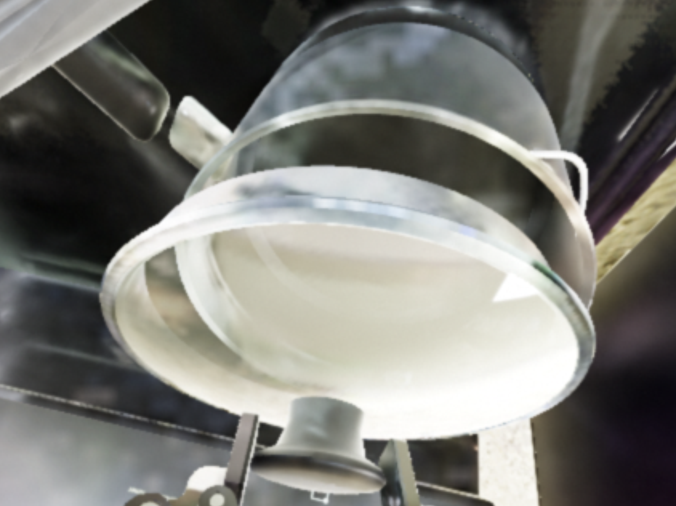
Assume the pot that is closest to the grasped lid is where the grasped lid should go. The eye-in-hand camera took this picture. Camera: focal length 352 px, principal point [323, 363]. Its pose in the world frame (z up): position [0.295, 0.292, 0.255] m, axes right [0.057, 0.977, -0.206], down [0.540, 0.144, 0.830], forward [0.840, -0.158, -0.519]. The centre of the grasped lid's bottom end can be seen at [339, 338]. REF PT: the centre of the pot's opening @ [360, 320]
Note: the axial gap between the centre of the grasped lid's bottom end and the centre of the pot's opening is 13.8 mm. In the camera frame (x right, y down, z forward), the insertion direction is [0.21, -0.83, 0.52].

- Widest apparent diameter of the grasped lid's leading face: 417 px
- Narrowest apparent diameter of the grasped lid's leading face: 235 px
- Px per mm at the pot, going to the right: 1.8
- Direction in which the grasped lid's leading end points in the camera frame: [0.13, -0.89, 0.44]
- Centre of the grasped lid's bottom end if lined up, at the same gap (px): [356, 341]
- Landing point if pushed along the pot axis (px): [344, 318]

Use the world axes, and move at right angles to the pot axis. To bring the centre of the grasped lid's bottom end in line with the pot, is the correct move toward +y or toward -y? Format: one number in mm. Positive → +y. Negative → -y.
9

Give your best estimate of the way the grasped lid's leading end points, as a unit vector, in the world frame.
[-0.10, -0.07, -0.99]

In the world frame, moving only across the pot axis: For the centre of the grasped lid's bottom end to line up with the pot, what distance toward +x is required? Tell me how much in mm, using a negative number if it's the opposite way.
0

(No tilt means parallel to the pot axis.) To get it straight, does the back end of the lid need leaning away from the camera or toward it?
Toward the camera

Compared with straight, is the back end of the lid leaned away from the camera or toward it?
Away from the camera

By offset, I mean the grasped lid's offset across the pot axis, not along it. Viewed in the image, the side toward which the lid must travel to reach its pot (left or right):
Right

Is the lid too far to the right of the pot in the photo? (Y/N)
N

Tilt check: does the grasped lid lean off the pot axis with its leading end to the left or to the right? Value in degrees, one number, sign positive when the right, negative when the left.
-4.5

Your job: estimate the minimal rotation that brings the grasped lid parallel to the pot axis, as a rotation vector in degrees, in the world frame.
[4, -6, 0]
